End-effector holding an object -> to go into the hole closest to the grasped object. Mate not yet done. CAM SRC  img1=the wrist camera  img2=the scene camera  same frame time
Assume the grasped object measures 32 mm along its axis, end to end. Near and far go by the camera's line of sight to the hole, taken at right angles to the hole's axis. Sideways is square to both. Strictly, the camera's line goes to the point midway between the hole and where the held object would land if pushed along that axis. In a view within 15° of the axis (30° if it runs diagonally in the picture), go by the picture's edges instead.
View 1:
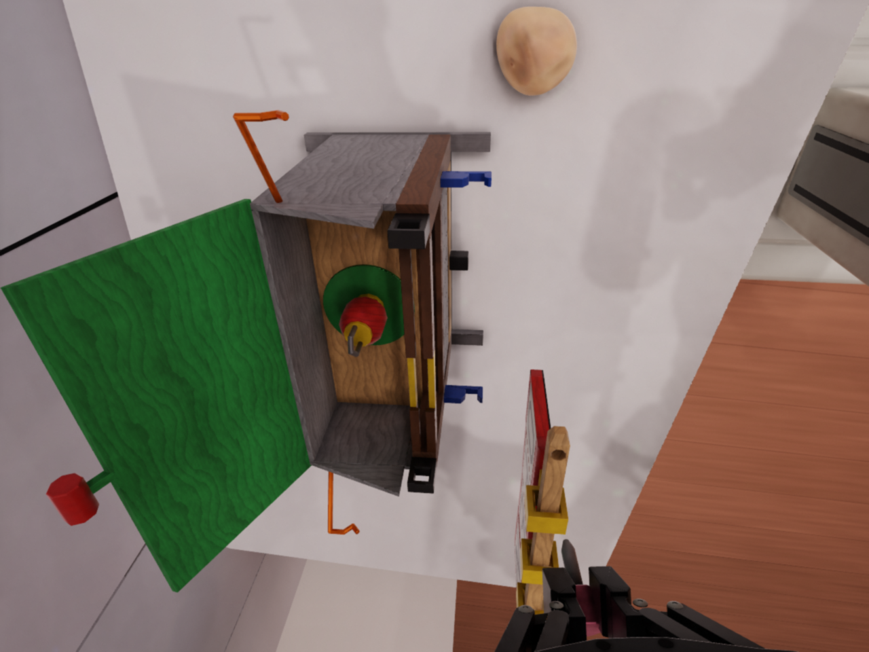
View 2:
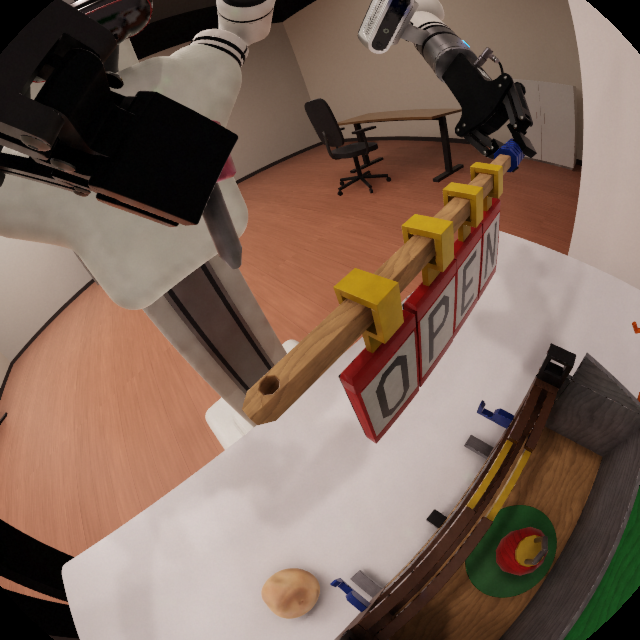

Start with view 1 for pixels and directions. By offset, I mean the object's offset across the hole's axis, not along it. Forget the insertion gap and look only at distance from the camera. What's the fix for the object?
Move it toward the camera.
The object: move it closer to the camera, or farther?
Closer
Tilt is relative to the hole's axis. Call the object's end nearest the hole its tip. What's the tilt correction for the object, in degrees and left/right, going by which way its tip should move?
5° right
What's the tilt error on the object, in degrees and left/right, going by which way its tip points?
5° left
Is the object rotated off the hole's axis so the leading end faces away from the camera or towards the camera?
Towards
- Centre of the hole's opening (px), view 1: (558, 455)
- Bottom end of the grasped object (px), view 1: (565, 539)
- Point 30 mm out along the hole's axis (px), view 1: (566, 513)
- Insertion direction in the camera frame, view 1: [0.10, -0.54, 0.83]
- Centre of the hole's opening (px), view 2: (269, 385)
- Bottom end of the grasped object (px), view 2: (237, 267)
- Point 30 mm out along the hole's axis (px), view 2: (215, 311)
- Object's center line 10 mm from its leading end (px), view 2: (220, 226)
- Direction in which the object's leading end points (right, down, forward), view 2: [0.26, 0.81, 0.53]
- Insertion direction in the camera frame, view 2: [0.29, 0.69, 0.66]
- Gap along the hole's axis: 35 mm
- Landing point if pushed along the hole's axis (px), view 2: (292, 363)
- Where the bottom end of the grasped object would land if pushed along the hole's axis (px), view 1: (556, 469)
